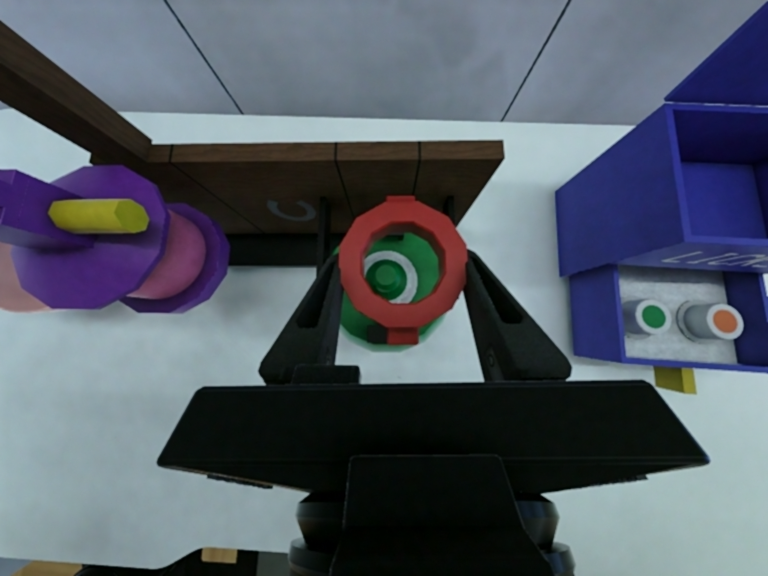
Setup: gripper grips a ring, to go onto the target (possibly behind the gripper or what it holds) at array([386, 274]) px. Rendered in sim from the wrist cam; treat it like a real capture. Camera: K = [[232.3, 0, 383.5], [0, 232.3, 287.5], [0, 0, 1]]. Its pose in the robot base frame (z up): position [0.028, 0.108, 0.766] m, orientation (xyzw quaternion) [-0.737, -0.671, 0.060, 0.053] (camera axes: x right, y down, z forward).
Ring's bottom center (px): x=401, y=268
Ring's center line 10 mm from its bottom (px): x=402, y=263
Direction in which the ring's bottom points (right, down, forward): [0.02, 0.14, 0.99]
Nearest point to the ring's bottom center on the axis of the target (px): x=385, y=262
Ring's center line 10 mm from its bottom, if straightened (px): x=402, y=263
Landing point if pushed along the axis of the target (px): x=398, y=279
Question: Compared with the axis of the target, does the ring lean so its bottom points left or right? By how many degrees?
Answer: 0 degrees
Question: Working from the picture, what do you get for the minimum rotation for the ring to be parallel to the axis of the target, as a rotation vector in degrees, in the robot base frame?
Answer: [0, -1, 0]
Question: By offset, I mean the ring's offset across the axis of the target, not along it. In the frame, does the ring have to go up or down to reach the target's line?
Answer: It has to go up in the frame.
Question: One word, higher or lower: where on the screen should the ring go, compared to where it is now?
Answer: higher
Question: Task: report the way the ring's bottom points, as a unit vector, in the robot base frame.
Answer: [-0.02, 0.00, -1.00]
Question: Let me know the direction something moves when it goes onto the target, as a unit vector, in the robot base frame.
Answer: [0.00, 0.00, -1.00]
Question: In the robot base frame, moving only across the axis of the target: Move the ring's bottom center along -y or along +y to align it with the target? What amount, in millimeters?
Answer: -y, 8.1 mm
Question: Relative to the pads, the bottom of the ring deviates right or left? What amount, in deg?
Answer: Left, 1 degree
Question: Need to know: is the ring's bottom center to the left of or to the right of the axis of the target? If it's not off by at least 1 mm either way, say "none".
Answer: Right
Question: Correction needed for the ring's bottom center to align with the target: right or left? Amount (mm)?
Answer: Left, 8.5 mm
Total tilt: 1 degree
